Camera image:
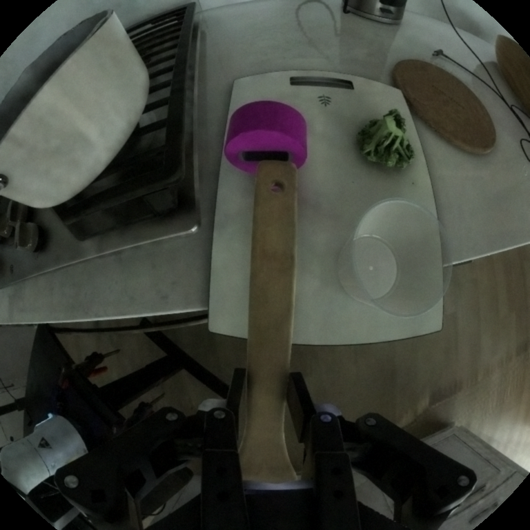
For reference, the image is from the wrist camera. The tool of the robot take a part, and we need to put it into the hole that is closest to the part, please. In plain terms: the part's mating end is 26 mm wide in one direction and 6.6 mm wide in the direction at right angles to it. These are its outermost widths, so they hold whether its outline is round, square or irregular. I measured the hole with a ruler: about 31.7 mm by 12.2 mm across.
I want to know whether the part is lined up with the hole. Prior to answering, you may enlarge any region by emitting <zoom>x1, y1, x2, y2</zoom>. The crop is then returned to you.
<zoom>200, 100, 380, 280</zoom>
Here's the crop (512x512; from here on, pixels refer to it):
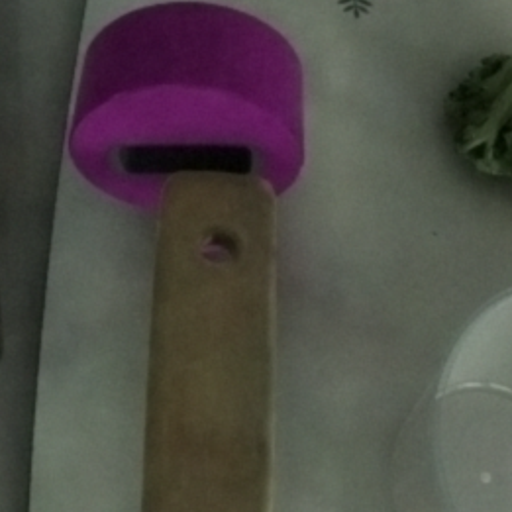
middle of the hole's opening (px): [185, 159]
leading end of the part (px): [219, 176]
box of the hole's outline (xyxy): [115, 146, 252, 174]
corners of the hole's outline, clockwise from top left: [115, 146], [252, 146], [252, 174], [124, 173]
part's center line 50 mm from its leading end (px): [210, 385]
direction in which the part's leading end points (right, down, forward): [0.05, -0.99, 0.13]
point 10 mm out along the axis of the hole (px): [182, 194]
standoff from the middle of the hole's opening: 7 mm
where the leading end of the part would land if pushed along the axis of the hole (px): [220, 153]
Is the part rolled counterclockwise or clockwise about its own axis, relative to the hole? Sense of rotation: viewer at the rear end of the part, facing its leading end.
clockwise
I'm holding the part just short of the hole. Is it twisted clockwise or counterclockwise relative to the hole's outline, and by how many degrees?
Clockwise, 7 degrees.
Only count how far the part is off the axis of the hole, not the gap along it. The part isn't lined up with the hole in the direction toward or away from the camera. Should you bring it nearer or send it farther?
Farther
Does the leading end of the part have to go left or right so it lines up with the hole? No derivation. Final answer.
left
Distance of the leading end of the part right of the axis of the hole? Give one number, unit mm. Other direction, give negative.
8
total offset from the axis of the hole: 9 mm
